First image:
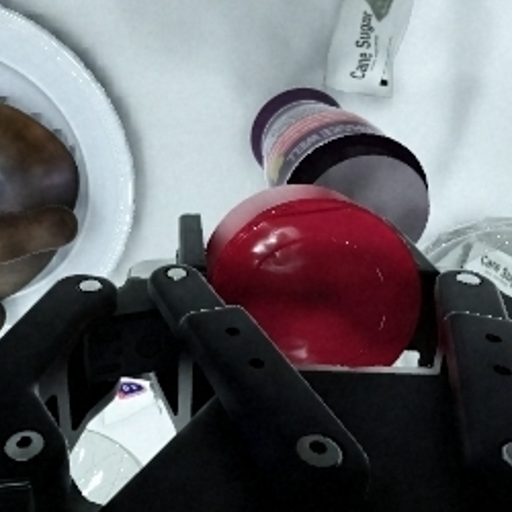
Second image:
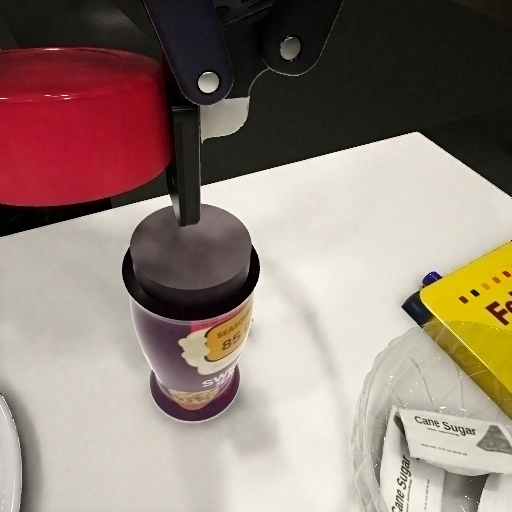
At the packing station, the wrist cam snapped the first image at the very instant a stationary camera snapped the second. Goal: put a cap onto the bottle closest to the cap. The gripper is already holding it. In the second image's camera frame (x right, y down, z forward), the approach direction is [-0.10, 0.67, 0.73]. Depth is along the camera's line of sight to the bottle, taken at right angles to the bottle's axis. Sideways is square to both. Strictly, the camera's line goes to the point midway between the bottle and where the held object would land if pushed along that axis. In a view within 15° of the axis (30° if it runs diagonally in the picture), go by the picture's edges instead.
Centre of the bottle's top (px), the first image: (363, 216)
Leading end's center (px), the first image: (293, 276)
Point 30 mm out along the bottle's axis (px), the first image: (397, 258)
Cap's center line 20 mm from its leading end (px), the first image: (312, 302)
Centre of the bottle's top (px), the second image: (192, 241)
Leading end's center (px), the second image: (72, 158)
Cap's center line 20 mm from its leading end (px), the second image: (51, 73)
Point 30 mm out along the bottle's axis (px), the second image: (190, 170)
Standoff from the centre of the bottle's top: 38.9 mm
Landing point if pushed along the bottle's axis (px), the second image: (101, 260)
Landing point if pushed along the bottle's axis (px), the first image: (270, 219)
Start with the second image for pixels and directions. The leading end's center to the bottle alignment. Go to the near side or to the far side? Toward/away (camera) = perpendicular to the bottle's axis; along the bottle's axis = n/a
Far side
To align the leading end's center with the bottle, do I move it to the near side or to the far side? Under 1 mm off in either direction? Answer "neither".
Far side
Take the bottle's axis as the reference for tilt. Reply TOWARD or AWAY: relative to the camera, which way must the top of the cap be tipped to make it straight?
TOWARD
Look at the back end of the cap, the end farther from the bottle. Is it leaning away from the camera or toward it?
Away
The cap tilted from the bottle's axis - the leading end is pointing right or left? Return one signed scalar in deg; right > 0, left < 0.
0
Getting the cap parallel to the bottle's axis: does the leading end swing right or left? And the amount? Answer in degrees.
0°
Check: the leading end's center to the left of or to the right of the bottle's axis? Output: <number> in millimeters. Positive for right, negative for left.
-30.2
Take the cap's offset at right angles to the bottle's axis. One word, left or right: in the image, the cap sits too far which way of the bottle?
left
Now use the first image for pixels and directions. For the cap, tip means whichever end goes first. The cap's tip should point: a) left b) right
b
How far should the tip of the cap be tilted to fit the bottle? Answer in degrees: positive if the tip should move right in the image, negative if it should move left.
+6°
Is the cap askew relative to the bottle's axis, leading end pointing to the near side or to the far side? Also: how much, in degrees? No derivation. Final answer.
Far side, 9°
